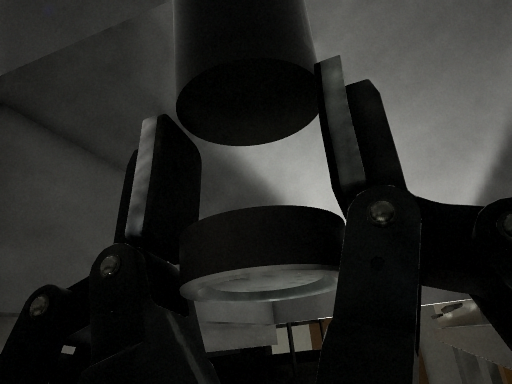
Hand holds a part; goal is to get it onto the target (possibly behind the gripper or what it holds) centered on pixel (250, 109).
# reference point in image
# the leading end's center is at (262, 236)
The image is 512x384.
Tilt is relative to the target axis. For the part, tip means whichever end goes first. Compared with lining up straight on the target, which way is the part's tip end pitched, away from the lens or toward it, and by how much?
Away from the lens, 2°
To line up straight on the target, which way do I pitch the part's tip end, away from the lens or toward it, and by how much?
Toward the lens, 2°
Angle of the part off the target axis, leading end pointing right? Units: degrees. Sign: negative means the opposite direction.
+1
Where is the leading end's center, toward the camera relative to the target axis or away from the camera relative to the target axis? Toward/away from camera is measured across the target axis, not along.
away
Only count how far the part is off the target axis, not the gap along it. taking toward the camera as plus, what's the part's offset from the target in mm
-3.3 mm
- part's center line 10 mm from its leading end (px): (266, 276)
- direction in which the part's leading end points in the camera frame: [-0.08, -0.91, 0.41]
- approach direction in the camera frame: [-0.10, -0.92, 0.38]
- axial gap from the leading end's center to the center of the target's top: 35.1 mm
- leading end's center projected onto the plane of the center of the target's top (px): (249, 116)
